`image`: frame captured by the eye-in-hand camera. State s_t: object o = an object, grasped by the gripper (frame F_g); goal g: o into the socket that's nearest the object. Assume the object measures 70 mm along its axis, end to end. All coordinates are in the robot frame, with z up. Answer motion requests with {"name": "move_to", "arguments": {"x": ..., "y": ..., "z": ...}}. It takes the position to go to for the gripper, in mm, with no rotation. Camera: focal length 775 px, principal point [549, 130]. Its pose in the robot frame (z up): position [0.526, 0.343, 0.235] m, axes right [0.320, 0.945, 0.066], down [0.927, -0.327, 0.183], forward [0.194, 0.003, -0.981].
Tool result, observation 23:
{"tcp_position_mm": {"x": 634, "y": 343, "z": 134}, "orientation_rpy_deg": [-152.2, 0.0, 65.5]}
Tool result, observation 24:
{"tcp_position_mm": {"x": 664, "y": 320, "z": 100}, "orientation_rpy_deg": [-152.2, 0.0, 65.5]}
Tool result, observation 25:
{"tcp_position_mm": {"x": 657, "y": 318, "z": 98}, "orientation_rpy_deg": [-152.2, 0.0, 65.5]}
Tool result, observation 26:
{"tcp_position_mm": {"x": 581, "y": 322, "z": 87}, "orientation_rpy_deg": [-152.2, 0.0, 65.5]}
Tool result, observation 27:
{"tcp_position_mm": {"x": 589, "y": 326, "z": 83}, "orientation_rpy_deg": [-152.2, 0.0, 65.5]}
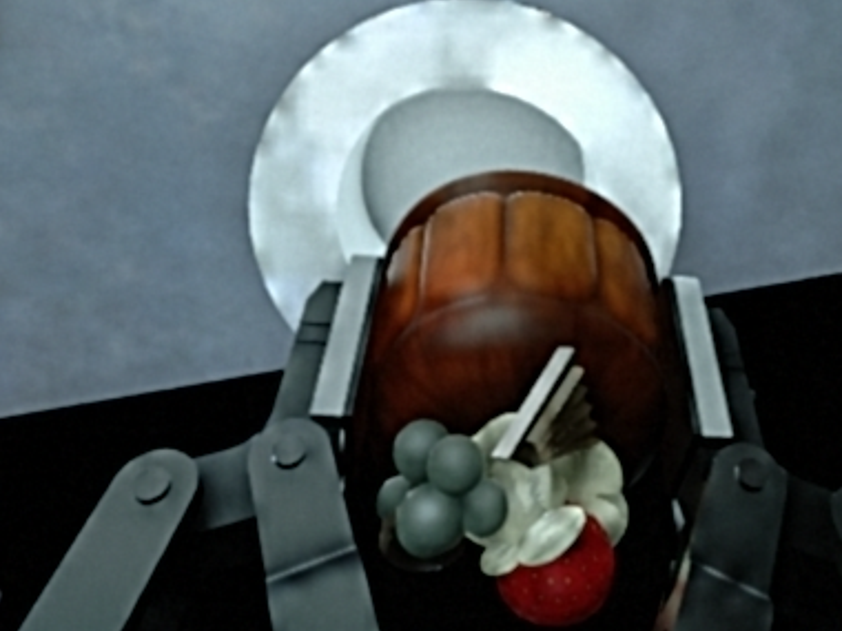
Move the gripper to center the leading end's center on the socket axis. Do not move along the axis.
{"name": "move_to", "arguments": {"x": 573, "y": 319, "z": 83}}
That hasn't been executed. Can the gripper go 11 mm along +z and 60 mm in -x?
{"name": "move_to", "arguments": {"x": 529, "y": 326, "z": 94}}
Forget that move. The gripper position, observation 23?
{"x": 634, "y": 343, "z": 134}
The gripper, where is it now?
{"x": 589, "y": 326, "z": 83}
